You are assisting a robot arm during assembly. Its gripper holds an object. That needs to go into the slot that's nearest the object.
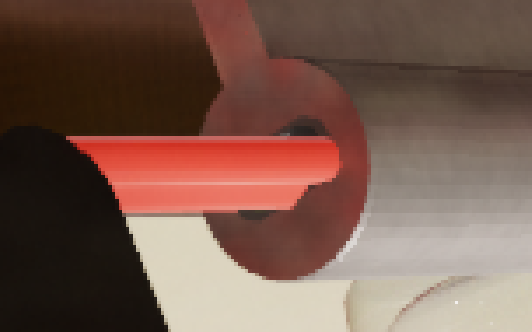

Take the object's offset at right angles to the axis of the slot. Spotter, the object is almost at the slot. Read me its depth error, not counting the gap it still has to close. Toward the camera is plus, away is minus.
+4.3 mm

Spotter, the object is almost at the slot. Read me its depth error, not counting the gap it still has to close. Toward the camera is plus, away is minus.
+4.3 mm

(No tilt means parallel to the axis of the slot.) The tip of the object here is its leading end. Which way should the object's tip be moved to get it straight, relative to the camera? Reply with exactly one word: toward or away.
away

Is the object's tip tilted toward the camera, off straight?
Yes.
